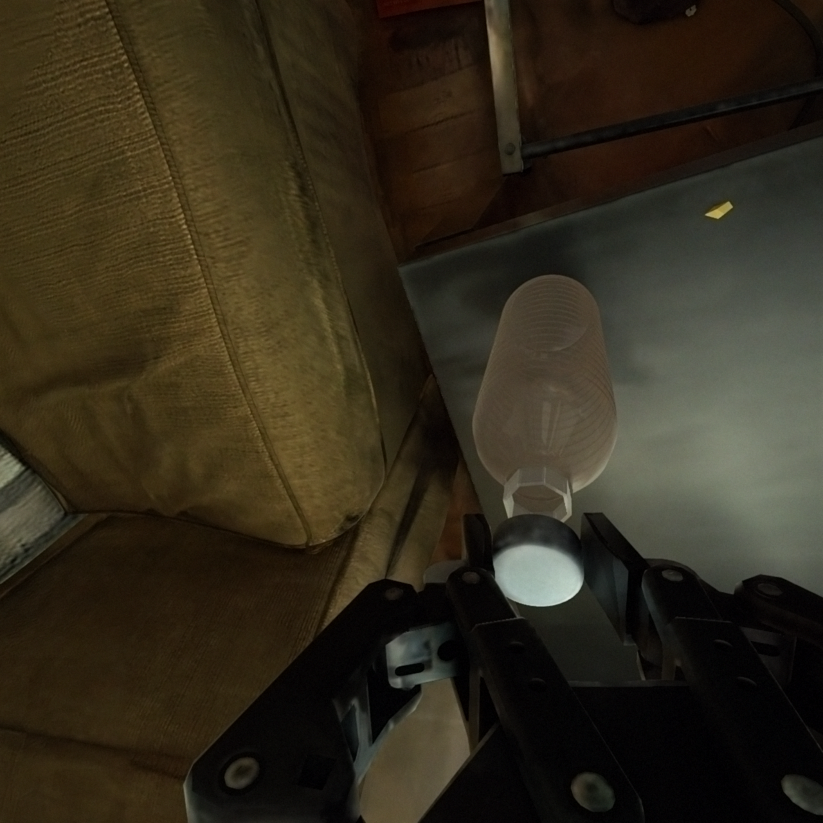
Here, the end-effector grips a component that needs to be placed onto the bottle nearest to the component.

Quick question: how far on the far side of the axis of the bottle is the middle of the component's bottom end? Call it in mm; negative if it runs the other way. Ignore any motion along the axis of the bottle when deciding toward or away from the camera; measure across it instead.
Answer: 2
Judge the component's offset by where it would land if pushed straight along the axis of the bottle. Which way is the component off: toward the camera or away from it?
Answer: Away from the camera, 2 mm.
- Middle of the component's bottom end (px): (534, 546)
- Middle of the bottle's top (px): (536, 507)
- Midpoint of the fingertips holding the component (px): (532, 539)
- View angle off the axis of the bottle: 41.4°
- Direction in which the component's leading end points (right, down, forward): [0.23, -0.51, 0.83]
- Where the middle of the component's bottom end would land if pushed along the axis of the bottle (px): (536, 511)
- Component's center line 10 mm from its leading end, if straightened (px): (533, 569)
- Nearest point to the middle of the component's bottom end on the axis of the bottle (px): (535, 542)
